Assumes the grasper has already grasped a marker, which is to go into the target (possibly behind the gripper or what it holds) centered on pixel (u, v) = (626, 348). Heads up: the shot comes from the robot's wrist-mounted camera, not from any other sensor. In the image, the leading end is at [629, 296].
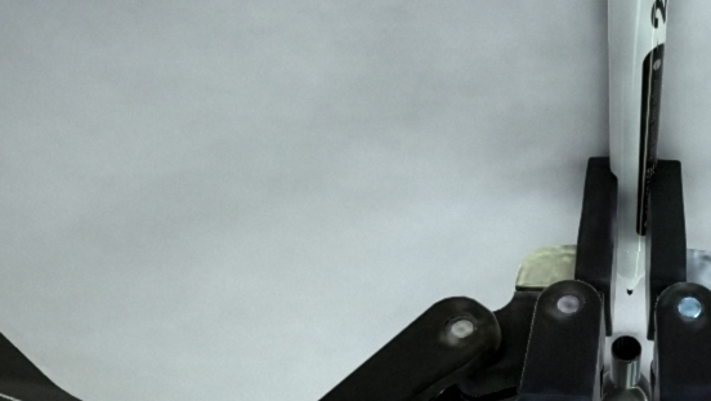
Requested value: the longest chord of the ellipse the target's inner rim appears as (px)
27
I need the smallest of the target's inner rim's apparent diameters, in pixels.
23
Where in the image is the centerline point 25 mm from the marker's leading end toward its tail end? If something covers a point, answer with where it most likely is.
[631, 238]
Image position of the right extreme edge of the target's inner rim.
[639, 348]
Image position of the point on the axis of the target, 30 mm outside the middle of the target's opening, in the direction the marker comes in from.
[629, 291]
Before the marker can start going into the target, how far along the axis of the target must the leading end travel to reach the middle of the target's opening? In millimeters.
25.2 mm
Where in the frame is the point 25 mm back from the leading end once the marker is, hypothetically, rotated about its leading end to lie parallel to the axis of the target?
[632, 238]
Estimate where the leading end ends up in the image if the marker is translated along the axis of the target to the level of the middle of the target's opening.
[627, 342]
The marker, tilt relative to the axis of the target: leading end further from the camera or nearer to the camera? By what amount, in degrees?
1° further
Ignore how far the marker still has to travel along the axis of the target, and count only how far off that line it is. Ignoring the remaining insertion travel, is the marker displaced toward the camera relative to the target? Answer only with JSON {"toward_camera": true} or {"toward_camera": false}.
{"toward_camera": false}
